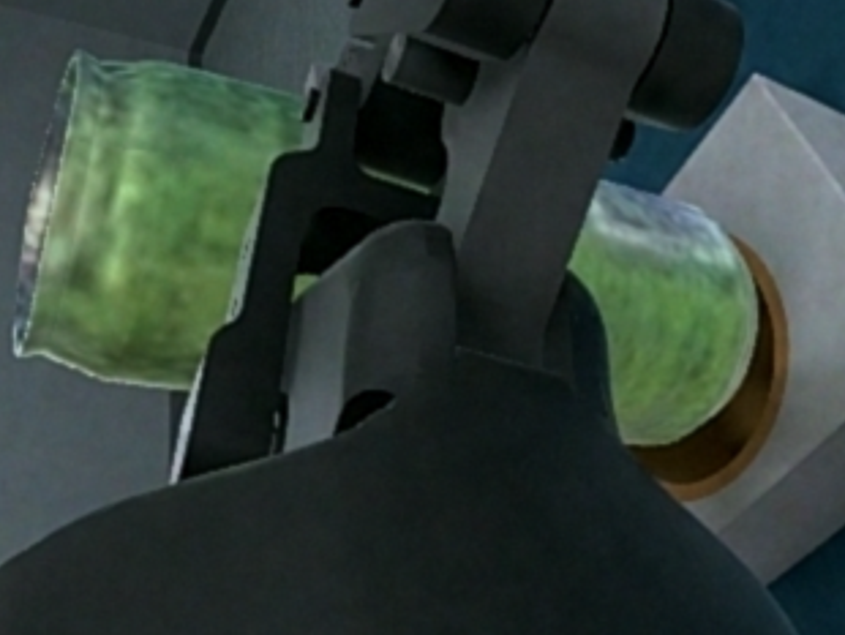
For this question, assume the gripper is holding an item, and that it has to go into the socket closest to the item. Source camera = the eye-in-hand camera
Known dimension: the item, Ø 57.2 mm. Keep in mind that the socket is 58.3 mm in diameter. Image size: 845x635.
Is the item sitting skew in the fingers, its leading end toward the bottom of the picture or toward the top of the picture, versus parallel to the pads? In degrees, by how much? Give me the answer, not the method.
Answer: 0.2° up
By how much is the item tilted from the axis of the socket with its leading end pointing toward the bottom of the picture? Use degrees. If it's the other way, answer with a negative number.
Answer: 0.0
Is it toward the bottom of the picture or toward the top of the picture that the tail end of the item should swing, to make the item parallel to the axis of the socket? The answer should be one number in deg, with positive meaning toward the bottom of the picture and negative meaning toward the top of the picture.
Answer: 0.0
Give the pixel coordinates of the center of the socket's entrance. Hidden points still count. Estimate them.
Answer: (684, 364)
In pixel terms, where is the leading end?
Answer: (684, 328)
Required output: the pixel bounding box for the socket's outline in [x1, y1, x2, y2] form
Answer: [608, 245, 775, 484]
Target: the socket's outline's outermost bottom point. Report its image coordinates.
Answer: (662, 481)
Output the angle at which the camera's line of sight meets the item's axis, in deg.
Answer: 46.4
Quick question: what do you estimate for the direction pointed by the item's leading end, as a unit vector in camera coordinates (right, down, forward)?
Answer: [0.84, 0.18, 0.51]
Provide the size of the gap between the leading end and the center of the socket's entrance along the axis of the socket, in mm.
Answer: 2.6
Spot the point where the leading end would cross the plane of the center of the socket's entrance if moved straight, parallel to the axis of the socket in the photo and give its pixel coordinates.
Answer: (692, 329)
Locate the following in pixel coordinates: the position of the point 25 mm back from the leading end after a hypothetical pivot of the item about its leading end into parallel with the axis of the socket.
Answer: (604, 313)
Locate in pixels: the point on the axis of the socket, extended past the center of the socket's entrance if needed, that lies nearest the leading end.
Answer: (677, 363)
